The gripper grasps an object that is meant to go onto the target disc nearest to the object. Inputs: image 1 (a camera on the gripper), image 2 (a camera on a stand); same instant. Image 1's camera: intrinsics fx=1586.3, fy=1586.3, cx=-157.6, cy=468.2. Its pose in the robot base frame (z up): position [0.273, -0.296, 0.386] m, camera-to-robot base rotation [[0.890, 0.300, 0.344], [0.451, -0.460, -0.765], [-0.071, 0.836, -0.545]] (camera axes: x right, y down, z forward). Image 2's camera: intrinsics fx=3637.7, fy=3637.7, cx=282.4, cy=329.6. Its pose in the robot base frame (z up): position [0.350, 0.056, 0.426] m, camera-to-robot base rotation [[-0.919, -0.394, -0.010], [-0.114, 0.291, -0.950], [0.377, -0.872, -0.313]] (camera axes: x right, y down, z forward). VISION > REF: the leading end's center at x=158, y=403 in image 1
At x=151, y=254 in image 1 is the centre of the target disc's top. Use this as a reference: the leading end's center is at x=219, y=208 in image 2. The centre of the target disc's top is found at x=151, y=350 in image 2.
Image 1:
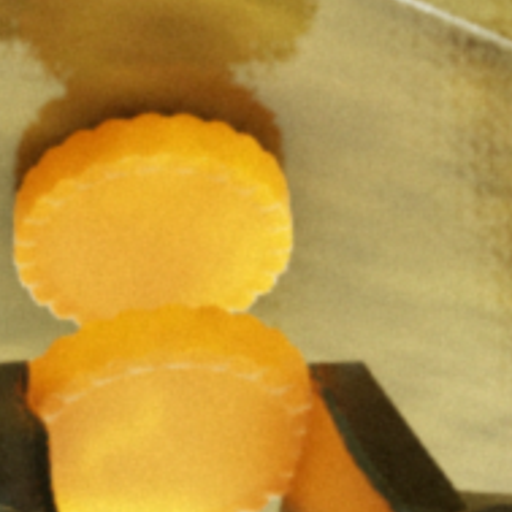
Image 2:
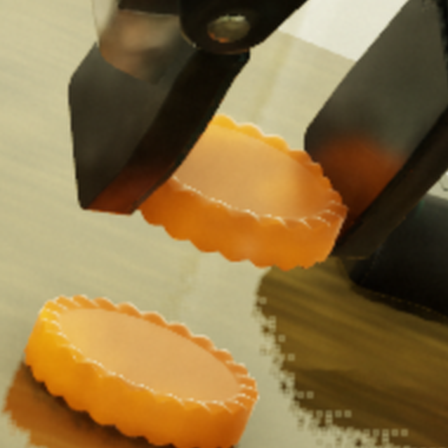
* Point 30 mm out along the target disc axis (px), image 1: x=161, y=469
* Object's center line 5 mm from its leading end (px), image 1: x=163, y=439
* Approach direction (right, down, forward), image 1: [0.07, -0.84, 0.54]
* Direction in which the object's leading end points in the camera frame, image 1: [0.01, -0.79, 0.61]
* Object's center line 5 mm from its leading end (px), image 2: x=232, y=176
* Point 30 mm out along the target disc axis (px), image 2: x=233, y=154
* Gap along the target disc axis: 22.7 mm
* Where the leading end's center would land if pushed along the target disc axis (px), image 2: x=157, y=356
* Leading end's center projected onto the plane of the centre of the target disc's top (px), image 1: x=150, y=243

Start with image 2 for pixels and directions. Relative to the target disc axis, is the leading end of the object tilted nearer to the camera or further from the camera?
Further

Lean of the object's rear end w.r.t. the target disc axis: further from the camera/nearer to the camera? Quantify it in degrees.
6° nearer

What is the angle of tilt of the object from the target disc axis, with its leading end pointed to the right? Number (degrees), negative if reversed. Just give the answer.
+1

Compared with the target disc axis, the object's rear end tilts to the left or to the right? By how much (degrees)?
1° left

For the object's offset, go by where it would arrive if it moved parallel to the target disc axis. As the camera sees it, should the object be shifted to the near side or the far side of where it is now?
the far side

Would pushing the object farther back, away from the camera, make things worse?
No
